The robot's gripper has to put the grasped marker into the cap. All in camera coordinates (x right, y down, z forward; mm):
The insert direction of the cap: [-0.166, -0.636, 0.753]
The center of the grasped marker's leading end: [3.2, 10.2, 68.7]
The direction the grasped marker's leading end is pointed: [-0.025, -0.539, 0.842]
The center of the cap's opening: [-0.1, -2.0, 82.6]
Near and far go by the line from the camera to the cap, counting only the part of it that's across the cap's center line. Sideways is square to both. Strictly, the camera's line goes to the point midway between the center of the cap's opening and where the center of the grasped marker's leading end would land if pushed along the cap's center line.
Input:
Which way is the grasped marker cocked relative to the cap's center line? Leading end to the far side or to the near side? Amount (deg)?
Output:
Far side, 9.1°
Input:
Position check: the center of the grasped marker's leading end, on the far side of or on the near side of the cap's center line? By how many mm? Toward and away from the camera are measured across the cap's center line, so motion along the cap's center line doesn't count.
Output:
Far side, 0.4 mm
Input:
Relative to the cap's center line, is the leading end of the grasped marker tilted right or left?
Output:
Right
